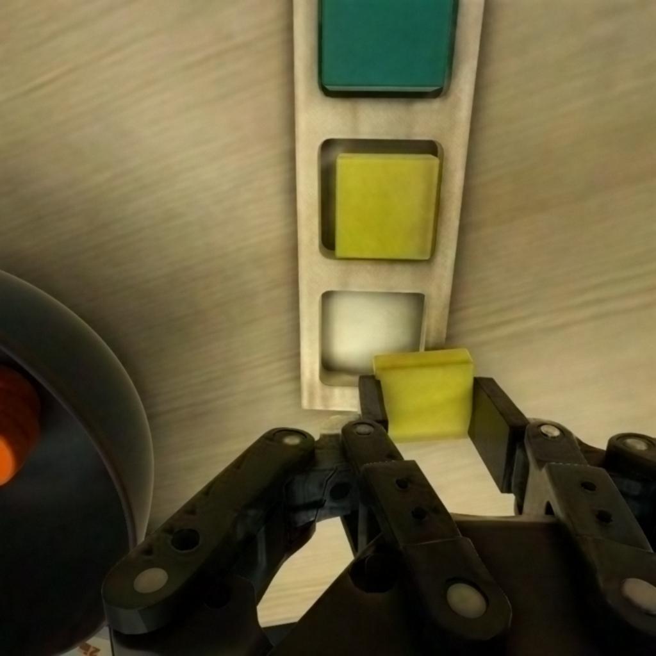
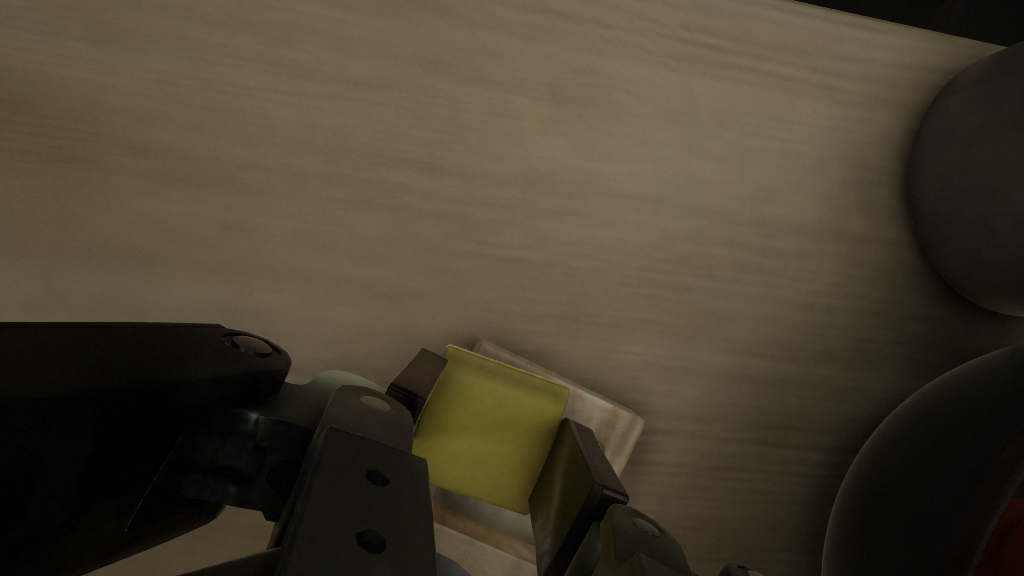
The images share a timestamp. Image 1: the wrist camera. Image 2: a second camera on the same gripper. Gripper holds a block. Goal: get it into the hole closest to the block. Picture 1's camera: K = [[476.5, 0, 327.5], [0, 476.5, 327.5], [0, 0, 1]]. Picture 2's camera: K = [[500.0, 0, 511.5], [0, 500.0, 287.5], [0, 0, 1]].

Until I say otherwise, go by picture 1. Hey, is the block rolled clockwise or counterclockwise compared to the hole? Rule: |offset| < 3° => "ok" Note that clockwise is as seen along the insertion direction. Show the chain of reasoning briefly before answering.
Across its leading end, its midline runs from (375, 391) to (465, 385)
Matched to the hole, that would run from (375, 387) to (465, 389)
So it's rolled about 6° counterclockwise
=> counterclockwise

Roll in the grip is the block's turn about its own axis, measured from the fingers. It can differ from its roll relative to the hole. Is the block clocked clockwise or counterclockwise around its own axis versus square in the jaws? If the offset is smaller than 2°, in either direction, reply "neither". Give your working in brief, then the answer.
Across its leading end, its midline runs from (375, 391) to (465, 385)
Square in the fingers, that would run from (375, 387) to (465, 389)
So it's rolled about 6° counterclockwise
=> counterclockwise

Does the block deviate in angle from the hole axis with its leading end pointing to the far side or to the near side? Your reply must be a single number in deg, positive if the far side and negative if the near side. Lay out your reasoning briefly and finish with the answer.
If it were straight, the block would be seen about 31° from end-on
It's seen about 36° from end-on
Its back end leans 36 - 31 = 5° to the far side, so its leading end points to the near side
=> -5

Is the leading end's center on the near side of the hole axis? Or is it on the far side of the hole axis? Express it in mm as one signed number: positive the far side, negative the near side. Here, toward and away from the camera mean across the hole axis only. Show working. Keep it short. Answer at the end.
Picture 1: leading end at (420, 388), hole at (371, 341)
Picture 2: leading end at (485, 422), hole at (518, 481)
Let g be the gap along the axis, d the offset away from picture 1's camera, and s the offset to the right in picture 1
s ≈ 15.2 mm
In picture 1 it looks 17.6 mm out along the axis: 0.43 g + 0.9 d - 0.09 s = 17.6
In picture 2 it looks -16.4 mm out along the axis: 0.4 g - 0.75 d - 0.52 s = -16.4
Solving: g = 9.6 mm, d = 16.5 mm
=> 16.5
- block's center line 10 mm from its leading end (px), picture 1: (424, 405)
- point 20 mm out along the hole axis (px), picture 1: (372, 367)
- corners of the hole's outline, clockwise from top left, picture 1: (318, 290), (430, 293), (421, 389), (318, 385)
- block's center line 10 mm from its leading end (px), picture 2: (487, 430)
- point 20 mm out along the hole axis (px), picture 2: (529, 514)
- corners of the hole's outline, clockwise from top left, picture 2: (486, 389), (609, 446), (549, 571), (423, 517)
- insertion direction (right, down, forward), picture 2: [-0.12, -0.02, 0.99]
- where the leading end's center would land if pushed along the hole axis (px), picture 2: (482, 412)
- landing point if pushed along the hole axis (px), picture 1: (417, 375)
